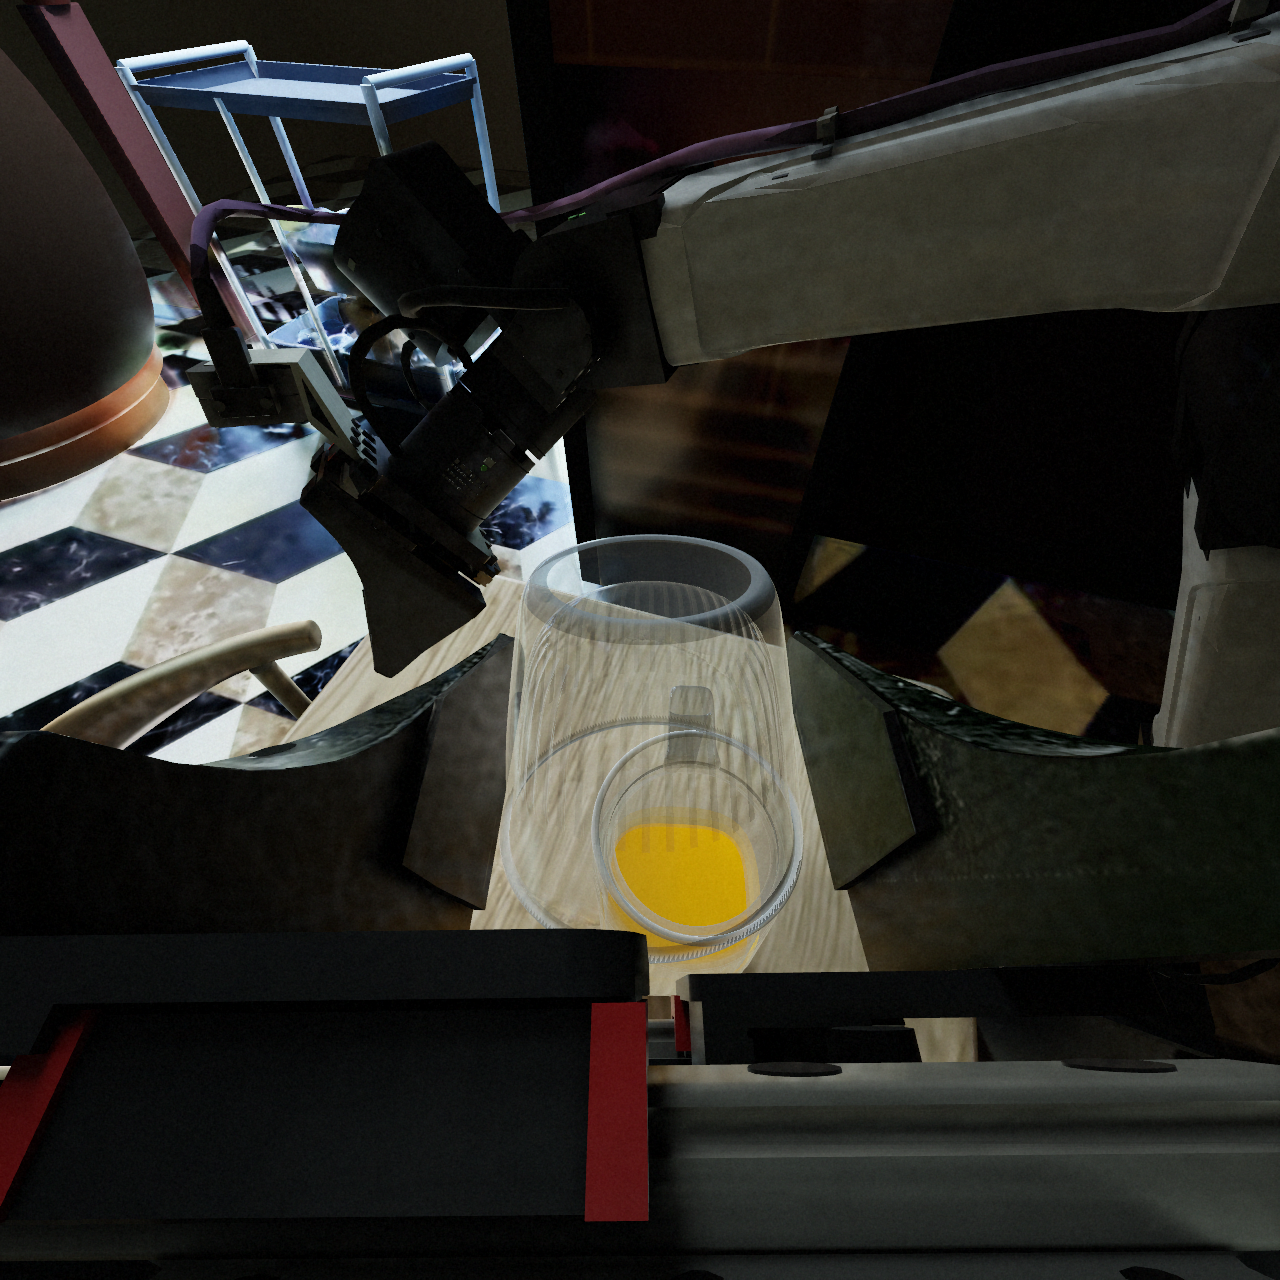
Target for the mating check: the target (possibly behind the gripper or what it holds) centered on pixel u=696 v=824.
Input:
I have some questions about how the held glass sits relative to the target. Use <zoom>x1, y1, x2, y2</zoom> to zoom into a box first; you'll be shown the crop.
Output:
<zoom>130, 510, 900, 1280</zoom>
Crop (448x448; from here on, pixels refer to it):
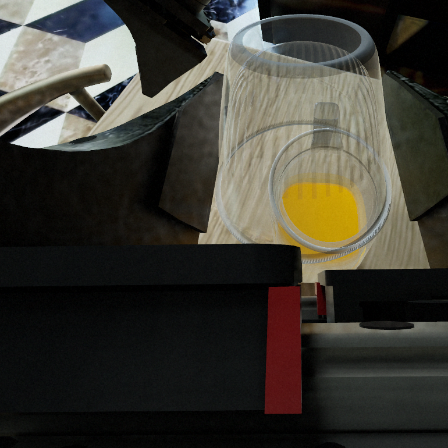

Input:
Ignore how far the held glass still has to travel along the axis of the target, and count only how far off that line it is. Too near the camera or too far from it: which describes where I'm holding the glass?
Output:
Too near the camera.

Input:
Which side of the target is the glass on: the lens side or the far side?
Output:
the lens side

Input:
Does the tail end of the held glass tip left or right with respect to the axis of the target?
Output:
Left

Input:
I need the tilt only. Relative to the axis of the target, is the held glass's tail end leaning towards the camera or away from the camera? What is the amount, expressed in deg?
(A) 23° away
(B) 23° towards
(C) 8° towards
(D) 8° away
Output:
A

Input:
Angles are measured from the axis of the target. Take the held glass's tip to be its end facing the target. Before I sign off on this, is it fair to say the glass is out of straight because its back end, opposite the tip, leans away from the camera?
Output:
Yes
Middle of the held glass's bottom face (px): x=302, y=176
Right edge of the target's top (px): x=392, y=196
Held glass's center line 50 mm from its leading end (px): x=302, y=96
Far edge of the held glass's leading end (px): x=317, y=124
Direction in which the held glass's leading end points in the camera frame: [0.02, 0.87, 0.50]
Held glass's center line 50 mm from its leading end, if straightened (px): x=304, y=134
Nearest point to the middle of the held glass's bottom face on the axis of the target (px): x=335, y=163
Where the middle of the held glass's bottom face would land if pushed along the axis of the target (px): x=302, y=194
